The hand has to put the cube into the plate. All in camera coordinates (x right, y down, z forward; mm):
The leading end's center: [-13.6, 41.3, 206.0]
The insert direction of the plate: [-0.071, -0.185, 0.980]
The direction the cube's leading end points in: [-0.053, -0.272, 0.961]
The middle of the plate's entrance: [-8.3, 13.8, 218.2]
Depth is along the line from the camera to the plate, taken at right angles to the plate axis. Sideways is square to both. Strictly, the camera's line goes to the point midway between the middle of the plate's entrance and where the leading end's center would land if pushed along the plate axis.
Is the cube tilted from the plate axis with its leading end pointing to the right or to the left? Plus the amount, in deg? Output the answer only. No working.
right, 1°
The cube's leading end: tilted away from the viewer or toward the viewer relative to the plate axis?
toward
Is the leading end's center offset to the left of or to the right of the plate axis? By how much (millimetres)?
left, 8 mm
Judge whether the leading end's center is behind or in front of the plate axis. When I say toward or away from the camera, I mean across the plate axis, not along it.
behind
